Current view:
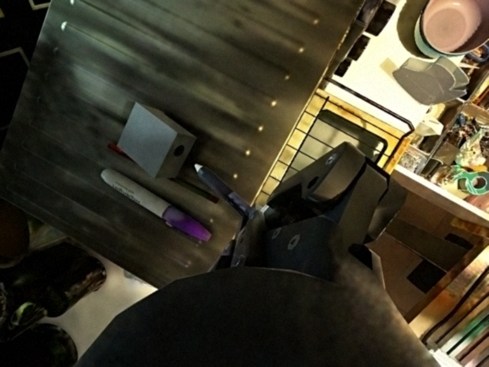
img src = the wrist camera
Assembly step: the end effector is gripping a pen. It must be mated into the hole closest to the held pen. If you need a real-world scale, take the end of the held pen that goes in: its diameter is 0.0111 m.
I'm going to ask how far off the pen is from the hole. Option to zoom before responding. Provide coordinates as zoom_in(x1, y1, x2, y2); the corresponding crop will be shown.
zoom_in(150, 100, 250, 200)
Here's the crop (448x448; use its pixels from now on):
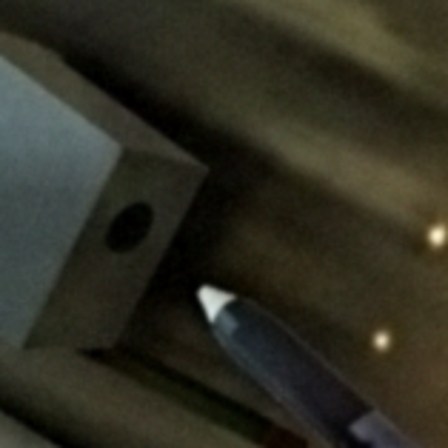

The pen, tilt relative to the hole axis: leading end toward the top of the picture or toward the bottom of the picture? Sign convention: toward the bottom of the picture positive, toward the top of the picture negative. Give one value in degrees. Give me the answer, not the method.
-4

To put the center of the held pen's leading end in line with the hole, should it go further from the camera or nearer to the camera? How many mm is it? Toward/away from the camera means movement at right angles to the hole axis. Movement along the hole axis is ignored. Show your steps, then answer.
Leading end at (202, 290), hole at (130, 228)
Gap along the axis ≈ 20.1 mm
Pushed straight in, it lands at (132, 235)
Its miss has a component of 6.6 px further from the camera
Scale that way ≈ 2.94 px/mm
Offset = 6.6 / 2.94 = 2.2 mm
So: nearer, 2.2 mm
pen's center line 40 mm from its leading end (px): (343, 418)
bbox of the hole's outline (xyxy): [106, 201, 153, 253]
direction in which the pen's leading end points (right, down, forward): [-0.72, -0.61, 0.33]
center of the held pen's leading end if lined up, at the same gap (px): (201, 283)
